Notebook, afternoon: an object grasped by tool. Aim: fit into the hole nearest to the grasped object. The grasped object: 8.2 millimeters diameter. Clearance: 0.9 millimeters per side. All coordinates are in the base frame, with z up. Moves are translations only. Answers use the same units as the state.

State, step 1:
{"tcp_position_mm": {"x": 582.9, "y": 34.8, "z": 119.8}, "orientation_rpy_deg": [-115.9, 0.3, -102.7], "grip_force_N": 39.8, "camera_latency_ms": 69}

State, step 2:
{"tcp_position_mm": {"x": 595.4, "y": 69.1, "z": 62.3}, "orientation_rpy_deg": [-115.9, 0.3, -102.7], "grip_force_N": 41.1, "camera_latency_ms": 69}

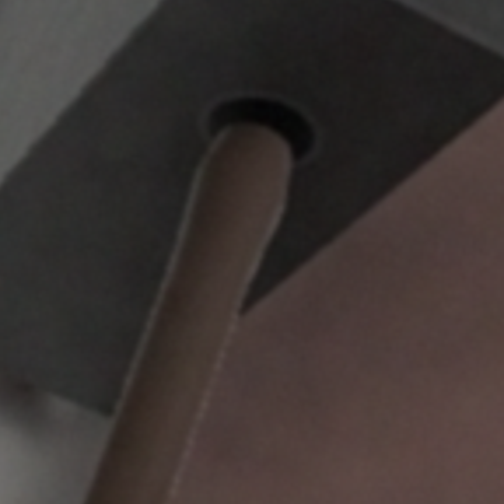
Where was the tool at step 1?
{"x": 582.9, "y": 34.8, "z": 119.8}
